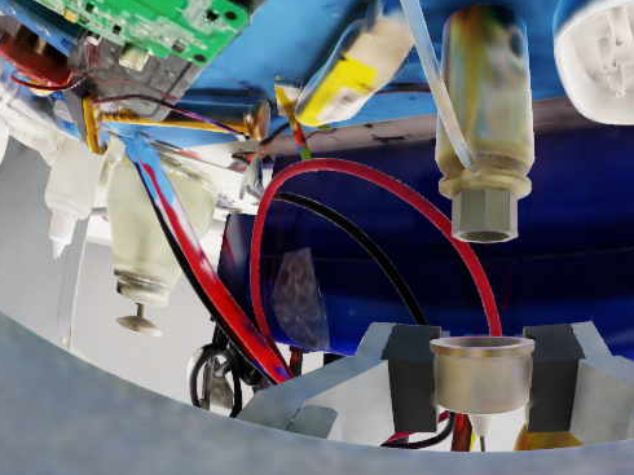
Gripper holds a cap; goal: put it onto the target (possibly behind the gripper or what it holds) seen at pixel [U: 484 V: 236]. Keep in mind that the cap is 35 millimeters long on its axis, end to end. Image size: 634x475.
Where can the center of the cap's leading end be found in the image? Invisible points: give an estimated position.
(482, 341)
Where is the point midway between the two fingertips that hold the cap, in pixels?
(481, 350)
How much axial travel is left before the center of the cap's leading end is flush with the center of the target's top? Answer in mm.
22 mm
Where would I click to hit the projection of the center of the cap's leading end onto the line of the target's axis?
(483, 341)
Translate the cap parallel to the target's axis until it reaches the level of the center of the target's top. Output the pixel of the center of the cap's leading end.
(483, 232)
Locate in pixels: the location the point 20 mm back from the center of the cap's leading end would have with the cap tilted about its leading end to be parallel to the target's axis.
(480, 440)
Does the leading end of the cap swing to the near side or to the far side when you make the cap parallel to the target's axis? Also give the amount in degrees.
far side, 5°
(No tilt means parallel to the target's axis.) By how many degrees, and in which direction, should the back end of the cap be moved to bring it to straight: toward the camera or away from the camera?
5°, toward the camera
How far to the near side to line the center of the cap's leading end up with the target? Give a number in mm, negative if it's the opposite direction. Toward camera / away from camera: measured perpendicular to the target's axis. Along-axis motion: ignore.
-4
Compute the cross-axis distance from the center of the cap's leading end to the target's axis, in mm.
4 mm
